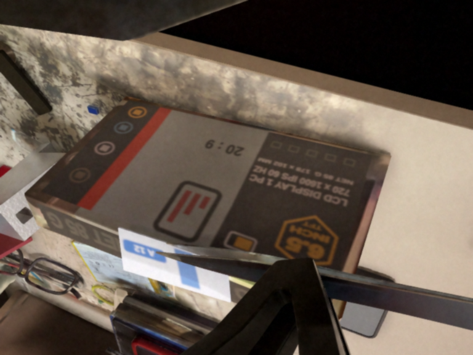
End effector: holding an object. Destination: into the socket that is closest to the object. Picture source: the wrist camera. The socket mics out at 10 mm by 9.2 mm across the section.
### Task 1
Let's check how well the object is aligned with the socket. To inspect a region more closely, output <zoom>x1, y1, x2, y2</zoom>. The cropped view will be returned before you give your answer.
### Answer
<zoom>0, 70, 270, 340</zoom>
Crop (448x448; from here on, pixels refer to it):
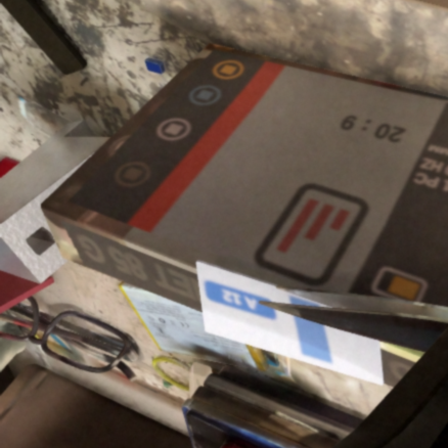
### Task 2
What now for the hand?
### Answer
Turn the object 6 deg counterclockwise, as seen from its back end. Shift the object 3.8 mm towards the camera. Then push it straight in.
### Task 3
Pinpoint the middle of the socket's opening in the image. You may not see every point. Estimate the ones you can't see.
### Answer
(41, 240)
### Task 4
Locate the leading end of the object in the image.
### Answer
(268, 294)
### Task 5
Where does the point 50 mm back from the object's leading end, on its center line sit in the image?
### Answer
(397, 321)
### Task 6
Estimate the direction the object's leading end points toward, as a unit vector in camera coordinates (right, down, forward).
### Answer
[-0.73, -0.02, 0.68]
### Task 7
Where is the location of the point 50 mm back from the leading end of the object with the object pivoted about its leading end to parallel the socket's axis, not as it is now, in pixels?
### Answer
(396, 325)
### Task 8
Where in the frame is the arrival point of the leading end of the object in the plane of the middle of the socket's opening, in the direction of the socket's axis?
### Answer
(50, 241)
